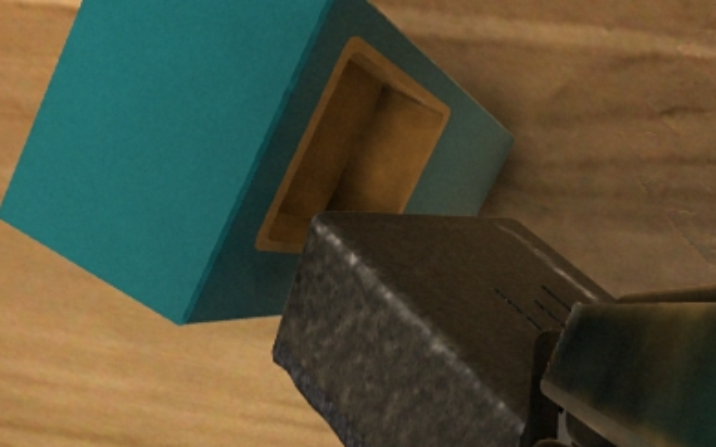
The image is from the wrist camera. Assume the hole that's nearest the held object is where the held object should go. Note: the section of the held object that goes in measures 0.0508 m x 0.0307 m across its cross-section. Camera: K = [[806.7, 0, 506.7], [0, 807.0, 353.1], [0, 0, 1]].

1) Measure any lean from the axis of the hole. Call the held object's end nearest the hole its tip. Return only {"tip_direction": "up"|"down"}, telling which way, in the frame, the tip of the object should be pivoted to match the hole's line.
{"tip_direction": "down"}

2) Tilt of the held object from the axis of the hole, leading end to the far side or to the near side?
far side

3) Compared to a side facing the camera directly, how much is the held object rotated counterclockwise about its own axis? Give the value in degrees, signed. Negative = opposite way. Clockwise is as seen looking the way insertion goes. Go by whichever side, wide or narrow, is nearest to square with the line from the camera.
34

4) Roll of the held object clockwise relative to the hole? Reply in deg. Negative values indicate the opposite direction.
-18

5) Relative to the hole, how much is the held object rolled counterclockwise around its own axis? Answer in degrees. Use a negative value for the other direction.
18

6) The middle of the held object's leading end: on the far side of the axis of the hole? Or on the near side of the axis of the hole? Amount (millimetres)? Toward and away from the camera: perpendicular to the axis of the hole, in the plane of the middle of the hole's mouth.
near side, 2 mm
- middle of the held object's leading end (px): (397, 278)
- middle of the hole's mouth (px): (368, 169)
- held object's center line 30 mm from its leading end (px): (493, 371)
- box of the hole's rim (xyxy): [263, 47, 445, 252]
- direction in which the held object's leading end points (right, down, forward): [-0.63, -0.59, 0.51]
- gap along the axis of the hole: 16 mm
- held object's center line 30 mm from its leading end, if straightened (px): (531, 353)
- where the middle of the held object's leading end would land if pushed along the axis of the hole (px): (327, 238)
